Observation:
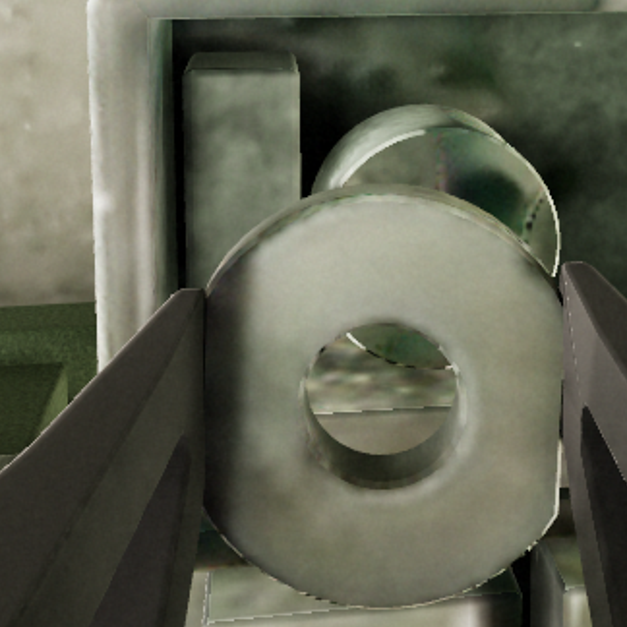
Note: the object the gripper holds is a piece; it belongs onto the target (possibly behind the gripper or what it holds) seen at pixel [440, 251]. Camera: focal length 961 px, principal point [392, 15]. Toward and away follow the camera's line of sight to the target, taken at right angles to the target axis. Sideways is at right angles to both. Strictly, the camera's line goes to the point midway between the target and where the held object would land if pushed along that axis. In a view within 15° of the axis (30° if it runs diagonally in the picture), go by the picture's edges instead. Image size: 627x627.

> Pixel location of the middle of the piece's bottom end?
[381, 378]
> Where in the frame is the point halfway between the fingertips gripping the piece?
[383, 317]
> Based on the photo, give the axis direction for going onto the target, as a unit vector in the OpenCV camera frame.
[-0.14, -0.10, 0.99]
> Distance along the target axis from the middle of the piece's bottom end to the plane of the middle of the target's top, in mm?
41.7 mm
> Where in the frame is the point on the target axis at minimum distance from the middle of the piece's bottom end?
[506, 372]
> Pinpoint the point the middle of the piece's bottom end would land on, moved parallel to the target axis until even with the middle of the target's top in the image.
[348, 254]
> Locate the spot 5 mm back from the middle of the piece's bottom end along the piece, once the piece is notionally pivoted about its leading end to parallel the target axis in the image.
[387, 400]
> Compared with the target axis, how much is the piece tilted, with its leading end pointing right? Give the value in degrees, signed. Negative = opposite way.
6
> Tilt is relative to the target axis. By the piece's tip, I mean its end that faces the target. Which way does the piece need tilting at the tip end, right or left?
Left
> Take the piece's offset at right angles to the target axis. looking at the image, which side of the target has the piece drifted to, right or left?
left
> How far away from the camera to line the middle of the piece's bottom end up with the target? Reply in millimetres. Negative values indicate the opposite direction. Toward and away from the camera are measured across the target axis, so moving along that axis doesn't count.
5.7
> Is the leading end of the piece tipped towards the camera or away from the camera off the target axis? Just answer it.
away
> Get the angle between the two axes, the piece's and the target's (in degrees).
8
